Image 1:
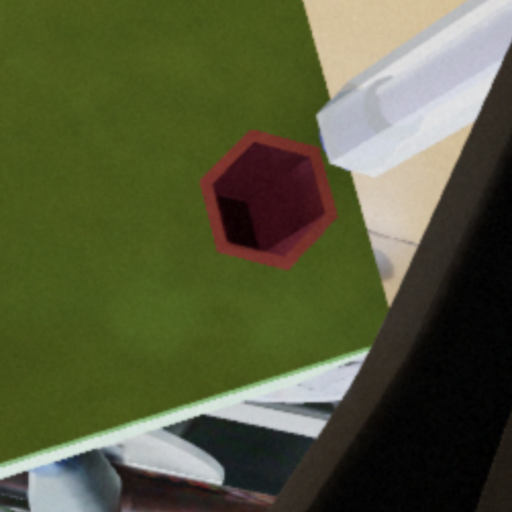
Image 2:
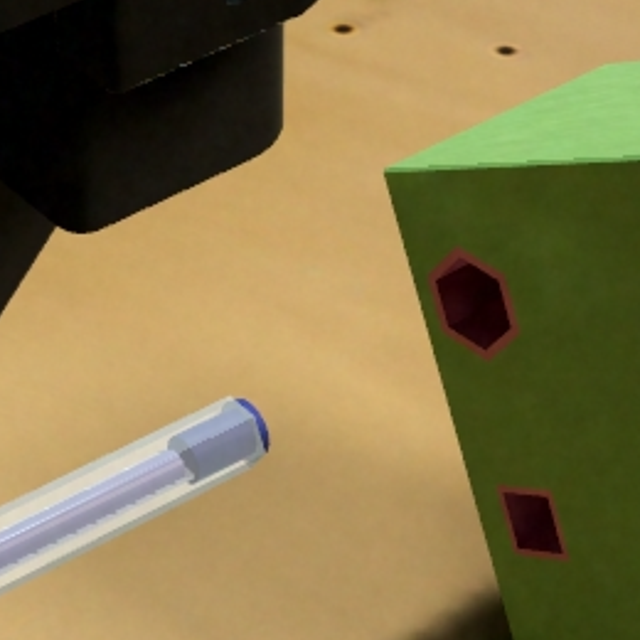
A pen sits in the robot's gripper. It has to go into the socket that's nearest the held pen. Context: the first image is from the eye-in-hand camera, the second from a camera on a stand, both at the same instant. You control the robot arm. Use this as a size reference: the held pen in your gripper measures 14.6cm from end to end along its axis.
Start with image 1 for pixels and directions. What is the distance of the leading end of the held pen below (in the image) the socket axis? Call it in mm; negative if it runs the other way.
1.4
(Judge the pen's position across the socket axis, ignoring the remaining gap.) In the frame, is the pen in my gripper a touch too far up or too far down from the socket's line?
down
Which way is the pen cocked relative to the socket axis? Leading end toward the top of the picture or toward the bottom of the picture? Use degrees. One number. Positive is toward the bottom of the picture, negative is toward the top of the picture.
1
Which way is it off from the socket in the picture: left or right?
Left
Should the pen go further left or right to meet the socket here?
right
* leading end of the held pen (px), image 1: (355, 138)
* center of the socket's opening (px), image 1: (269, 198)
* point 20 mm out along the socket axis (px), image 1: (324, 159)
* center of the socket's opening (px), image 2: (472, 304)
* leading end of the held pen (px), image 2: (250, 422)
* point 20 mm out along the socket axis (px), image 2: (348, 370)
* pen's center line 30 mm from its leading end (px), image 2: (11, 541)
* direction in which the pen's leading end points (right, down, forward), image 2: [0.77, -0.37, 0.52]
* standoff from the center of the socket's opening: 36.1 mm
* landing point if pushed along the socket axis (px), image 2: (484, 297)
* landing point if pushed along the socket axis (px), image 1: (250, 212)
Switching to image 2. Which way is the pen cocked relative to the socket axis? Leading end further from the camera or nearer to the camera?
nearer
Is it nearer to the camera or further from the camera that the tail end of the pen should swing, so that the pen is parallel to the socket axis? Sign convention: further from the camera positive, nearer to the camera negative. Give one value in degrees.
-4
